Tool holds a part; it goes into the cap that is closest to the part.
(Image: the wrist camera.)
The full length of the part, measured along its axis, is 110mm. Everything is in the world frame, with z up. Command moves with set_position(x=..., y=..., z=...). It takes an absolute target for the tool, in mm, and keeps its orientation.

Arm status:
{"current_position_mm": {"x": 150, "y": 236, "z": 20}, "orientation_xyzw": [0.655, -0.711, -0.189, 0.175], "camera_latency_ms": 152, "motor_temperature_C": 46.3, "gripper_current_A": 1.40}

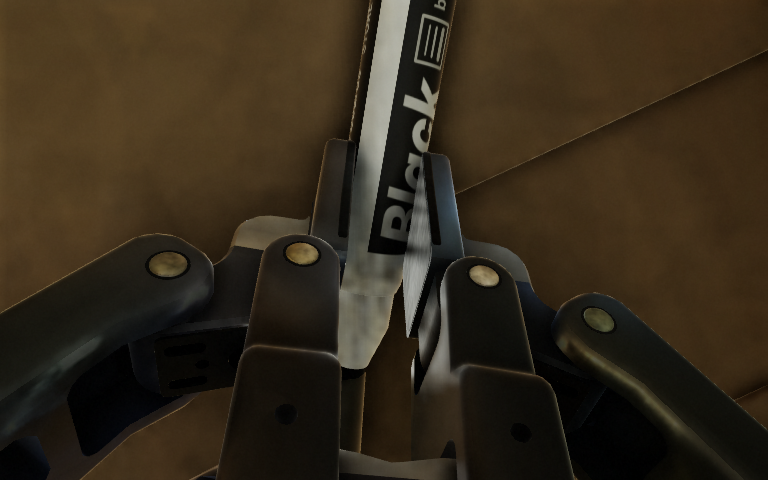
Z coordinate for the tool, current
20
